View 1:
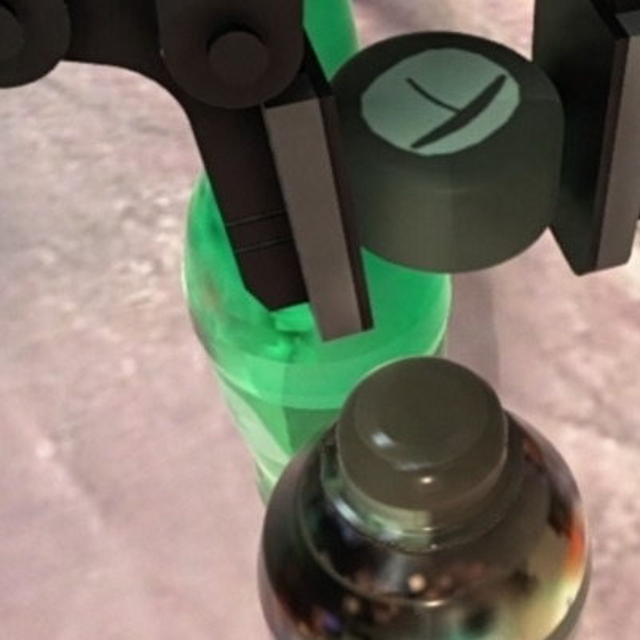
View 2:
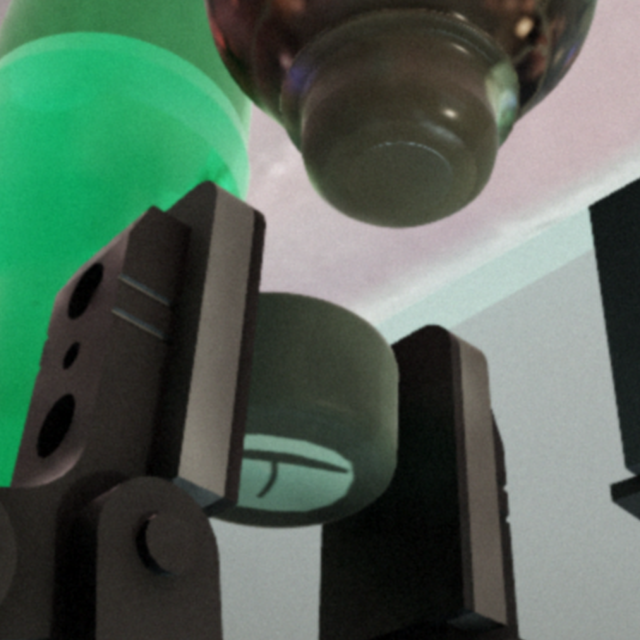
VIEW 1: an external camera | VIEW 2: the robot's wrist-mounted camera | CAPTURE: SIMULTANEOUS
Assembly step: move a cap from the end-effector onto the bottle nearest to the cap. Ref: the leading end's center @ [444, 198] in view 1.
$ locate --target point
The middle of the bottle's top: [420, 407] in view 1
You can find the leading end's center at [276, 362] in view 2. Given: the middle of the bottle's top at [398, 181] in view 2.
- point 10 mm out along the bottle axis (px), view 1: [416, 365]
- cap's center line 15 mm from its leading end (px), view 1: [440, 102]
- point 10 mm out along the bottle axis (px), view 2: [398, 239]
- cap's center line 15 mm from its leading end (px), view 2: [269, 473]
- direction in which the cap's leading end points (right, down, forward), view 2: [0.06, -0.81, 0.59]
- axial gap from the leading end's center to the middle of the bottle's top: 0.028 m
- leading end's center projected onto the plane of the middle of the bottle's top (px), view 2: [289, 194]
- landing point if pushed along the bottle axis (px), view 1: [450, 334]
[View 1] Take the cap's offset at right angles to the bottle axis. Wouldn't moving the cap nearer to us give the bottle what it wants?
Yes
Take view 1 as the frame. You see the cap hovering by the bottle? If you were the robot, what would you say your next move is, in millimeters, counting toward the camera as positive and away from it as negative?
+14 mm
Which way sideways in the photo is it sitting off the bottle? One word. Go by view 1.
right
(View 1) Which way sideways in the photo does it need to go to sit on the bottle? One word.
left
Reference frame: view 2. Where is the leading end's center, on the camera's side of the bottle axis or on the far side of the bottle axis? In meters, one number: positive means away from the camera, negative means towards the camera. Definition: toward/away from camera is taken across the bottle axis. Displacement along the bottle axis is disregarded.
0.003
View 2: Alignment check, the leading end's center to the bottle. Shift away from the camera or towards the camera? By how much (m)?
towards, 0.003 m
